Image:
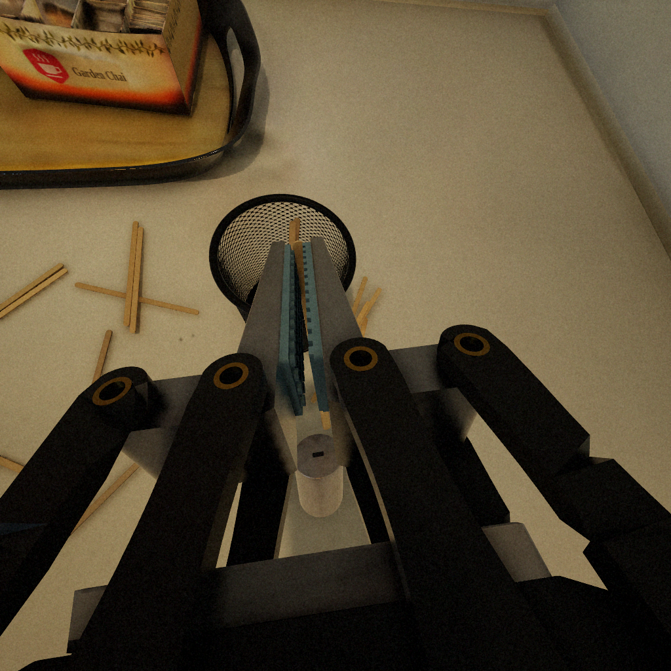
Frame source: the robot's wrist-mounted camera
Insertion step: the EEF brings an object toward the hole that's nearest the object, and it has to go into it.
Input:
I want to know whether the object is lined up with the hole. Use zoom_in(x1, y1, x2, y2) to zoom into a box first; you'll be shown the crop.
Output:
zoom_in(280, 390, 380, 490)
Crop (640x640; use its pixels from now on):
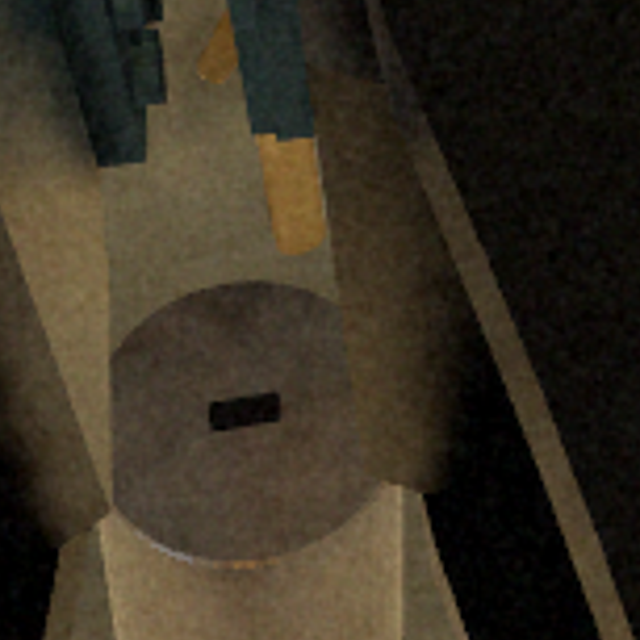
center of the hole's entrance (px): (245, 411)
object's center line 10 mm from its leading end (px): (290, 177)
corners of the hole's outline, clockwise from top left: (207, 403), (278, 390), (283, 420), (211, 432)
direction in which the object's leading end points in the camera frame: [0.08, 0.82, 0.56]
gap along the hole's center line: 12 mm
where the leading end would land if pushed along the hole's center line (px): (305, 333)
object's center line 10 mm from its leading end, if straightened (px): (298, 175)

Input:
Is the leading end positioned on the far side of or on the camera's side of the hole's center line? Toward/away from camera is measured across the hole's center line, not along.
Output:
far side

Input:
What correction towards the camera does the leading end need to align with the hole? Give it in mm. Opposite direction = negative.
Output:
8

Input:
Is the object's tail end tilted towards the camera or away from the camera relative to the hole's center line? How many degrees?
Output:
towards, 1 deg

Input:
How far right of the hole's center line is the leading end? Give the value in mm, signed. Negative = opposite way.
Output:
6

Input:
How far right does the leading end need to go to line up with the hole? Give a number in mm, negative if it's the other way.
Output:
-6

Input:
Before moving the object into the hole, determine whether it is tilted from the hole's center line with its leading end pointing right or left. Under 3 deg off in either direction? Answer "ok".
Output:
right

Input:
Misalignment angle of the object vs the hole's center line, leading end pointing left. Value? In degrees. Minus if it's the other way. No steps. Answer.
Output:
-4
